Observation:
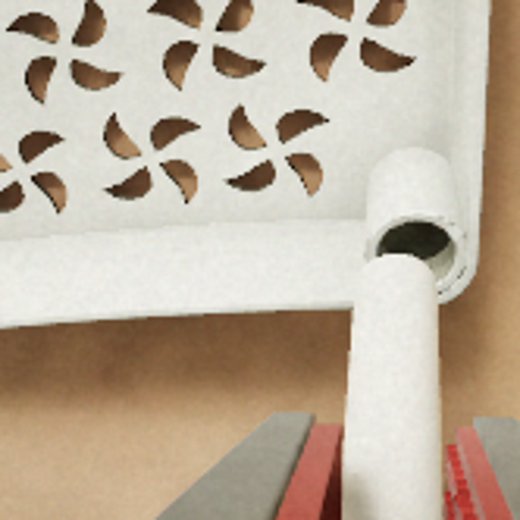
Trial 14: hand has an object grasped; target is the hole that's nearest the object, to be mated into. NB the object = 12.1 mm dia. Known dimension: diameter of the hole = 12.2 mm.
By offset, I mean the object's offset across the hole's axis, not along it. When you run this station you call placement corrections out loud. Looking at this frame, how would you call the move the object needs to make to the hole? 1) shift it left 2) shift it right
2
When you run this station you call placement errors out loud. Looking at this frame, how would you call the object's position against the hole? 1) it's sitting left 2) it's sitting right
1
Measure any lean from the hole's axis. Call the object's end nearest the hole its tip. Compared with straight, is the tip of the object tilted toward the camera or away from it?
The tip is tilted 3° toward the camera.
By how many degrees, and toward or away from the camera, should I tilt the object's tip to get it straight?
3 degrees, away from the camera.
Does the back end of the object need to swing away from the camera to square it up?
No
